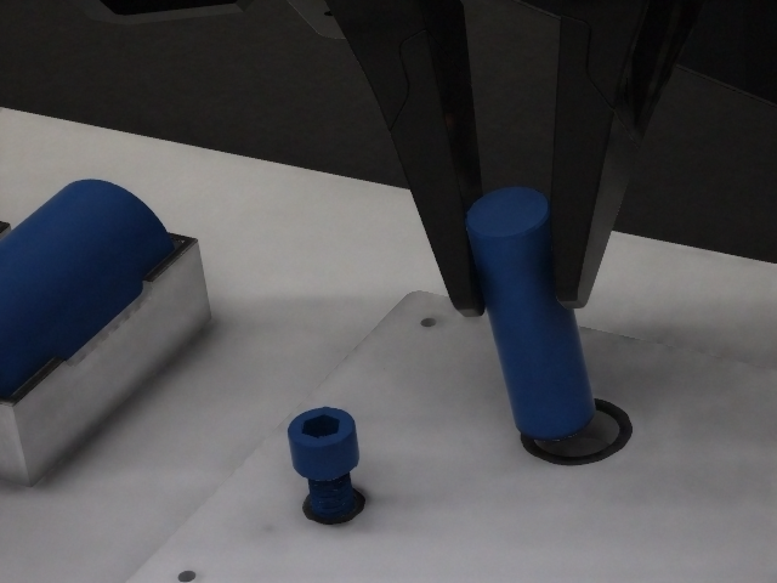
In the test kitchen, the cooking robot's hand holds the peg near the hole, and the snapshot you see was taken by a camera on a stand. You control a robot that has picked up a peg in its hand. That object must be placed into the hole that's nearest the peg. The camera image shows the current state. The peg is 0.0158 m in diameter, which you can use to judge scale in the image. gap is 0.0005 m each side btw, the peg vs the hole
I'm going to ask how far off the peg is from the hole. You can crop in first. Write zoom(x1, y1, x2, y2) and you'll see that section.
zoom(337, 143, 777, 583)
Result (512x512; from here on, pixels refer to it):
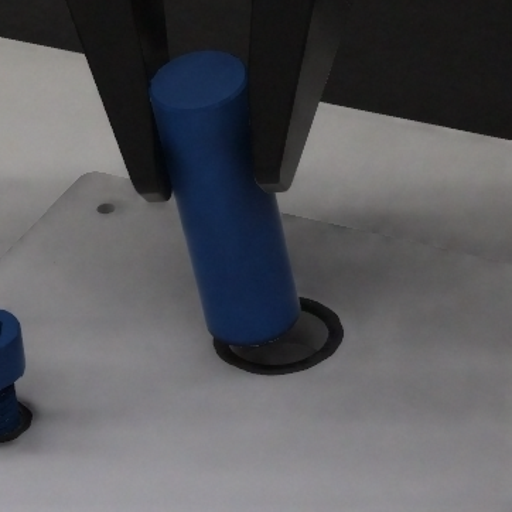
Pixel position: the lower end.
(253, 316)
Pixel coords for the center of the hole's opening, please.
(277, 334)
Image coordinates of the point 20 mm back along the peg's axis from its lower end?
(231, 223)
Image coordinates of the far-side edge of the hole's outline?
(274, 304)
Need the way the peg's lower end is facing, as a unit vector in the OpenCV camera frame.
[0.21, 0.77, 0.60]
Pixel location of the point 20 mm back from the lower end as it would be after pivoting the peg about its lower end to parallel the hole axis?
(243, 215)
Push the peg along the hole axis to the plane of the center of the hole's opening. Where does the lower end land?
(255, 340)
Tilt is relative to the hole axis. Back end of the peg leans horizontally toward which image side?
Left
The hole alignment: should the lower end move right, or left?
right
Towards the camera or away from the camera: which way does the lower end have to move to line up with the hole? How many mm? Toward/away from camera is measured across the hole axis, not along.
1 mm away
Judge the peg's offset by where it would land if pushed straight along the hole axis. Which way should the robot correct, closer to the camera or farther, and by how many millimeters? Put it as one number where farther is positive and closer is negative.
+1 mm
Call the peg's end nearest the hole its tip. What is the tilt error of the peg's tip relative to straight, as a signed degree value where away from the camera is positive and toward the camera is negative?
+5°
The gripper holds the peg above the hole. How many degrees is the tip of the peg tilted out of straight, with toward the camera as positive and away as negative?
-5°
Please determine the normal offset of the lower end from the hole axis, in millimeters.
4
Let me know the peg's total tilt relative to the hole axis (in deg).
8
